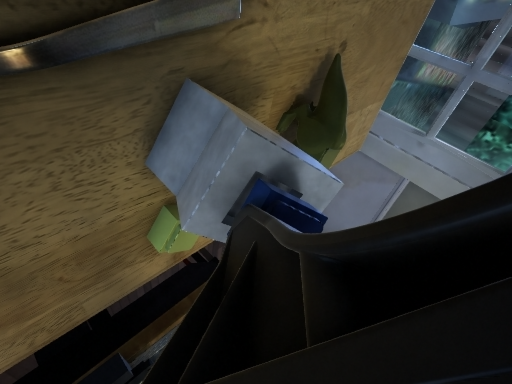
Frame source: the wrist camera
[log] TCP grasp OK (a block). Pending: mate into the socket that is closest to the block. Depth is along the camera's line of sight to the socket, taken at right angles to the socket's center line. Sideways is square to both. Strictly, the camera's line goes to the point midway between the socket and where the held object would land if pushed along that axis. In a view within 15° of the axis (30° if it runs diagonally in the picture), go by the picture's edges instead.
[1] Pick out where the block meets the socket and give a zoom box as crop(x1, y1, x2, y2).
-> crop(170, 140, 310, 280)
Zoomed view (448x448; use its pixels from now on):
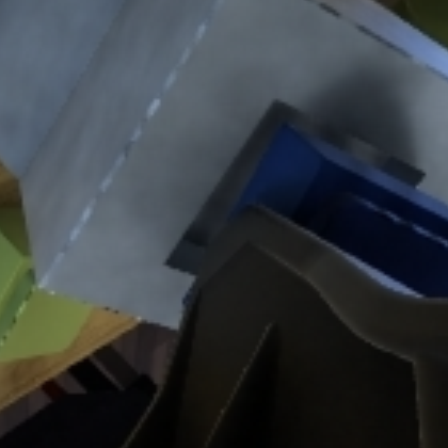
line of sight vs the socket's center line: 40°
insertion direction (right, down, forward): [-0.32, -0.51, 0.80]
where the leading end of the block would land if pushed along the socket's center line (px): [298, 221]
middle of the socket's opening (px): [298, 218]
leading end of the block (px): [317, 252]
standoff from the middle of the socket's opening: 0.88 cm
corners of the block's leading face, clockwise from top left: [282, 120], [447, 204], [348, 370], [180, 303]

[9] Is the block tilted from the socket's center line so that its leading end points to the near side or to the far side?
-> far side

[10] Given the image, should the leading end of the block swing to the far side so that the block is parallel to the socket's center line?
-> no

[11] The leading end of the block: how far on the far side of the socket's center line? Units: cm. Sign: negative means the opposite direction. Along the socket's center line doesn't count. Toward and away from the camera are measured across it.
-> 0.06
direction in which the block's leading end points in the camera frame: [-0.27, -0.30, 0.92]
